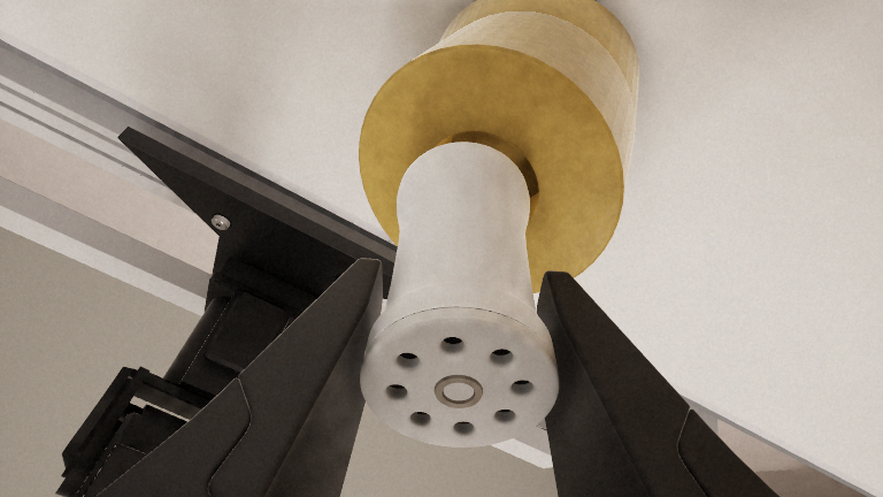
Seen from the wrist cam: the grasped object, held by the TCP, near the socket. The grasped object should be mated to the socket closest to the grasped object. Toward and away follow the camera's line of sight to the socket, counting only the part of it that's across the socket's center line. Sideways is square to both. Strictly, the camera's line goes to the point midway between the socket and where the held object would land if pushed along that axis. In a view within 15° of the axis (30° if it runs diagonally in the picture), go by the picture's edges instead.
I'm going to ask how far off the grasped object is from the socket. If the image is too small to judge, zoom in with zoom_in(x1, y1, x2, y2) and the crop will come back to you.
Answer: zoom_in(220, 10, 650, 440)
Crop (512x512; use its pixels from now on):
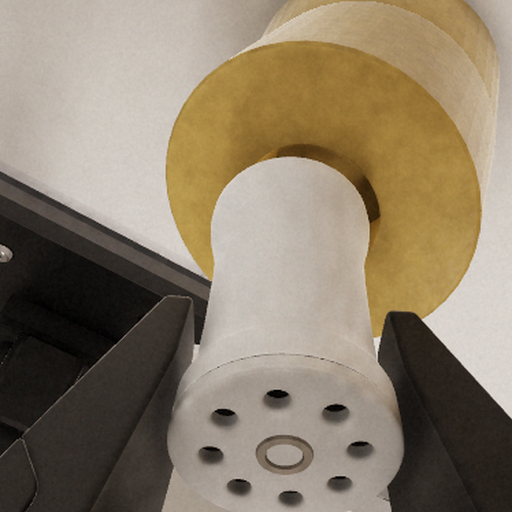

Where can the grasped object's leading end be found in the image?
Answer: (289, 225)

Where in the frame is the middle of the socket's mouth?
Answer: (309, 212)

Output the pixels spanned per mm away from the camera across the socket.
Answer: 3.9

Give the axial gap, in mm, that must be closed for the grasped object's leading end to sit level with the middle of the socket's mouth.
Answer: 13.1 mm

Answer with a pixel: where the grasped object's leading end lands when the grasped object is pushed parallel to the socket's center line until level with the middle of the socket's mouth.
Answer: (309, 196)

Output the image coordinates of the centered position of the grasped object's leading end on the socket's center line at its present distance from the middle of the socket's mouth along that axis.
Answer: (289, 241)

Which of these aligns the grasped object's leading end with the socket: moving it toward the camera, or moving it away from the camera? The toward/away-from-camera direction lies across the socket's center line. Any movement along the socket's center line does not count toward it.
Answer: Away

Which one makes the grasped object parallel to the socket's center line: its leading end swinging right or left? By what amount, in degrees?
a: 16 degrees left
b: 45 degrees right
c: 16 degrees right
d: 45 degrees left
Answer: c
